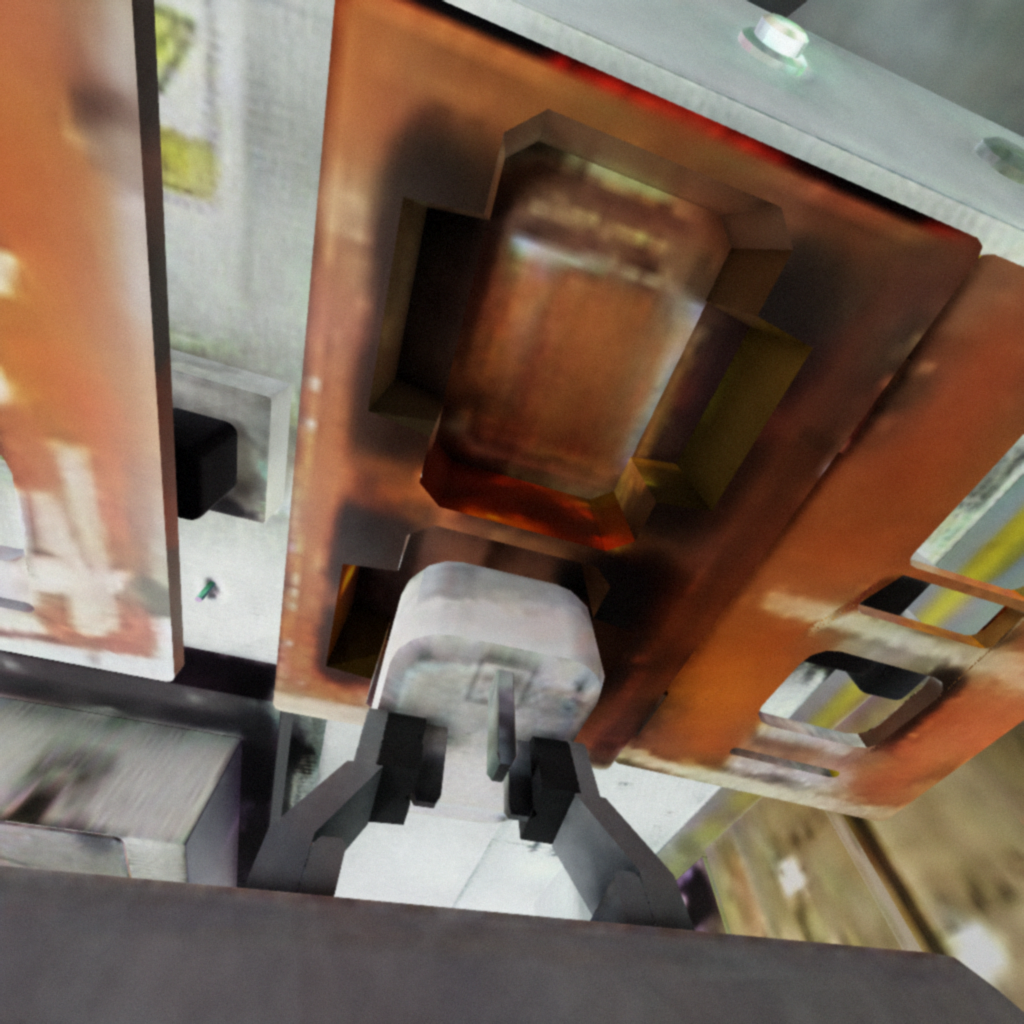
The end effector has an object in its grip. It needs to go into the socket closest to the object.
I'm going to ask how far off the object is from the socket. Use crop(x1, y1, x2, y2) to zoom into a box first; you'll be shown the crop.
crop(180, 450, 690, 960)
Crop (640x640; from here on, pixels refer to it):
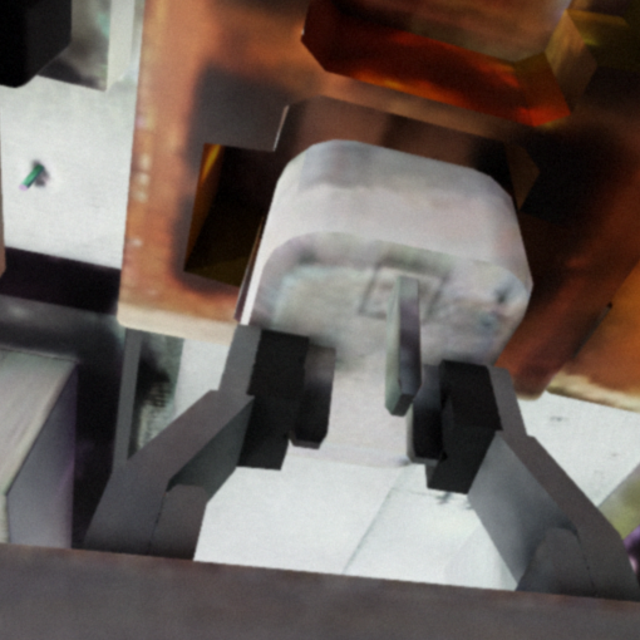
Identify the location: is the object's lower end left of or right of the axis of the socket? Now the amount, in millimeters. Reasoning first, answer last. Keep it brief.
Leading end at [370, 263], socket at [372, 250]
Gap along the axis ≈ 1.2 mm
Pushed straight in, it lands at [371, 260]
Its miss has a component of 1.2 px left
Scale that way ≈ 3.86 px/mm
Offset = 1.2 / 3.86 = 0.3 mm
Answer: 0.3 mm left
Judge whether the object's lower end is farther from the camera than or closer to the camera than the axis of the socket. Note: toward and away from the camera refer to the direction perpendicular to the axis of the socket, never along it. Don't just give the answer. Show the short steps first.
Leading end at [370, 263], socket at [372, 250]
Gap along the axis ≈ 1.2 mm
Pushed straight in, it lands at [371, 260]
Its miss has a component of 9.4 px farther from the camera
Scale that way ≈ 2.73 px/mm
Offset = 9.4 / 2.73 = 3.4 mm
Answer: Farther
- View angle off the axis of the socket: 47°
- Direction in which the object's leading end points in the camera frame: [-0.02, -0.50, 0.86]
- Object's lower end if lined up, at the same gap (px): [372, 254]
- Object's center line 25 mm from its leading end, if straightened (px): [363, 351]
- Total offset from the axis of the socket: 3.5 mm
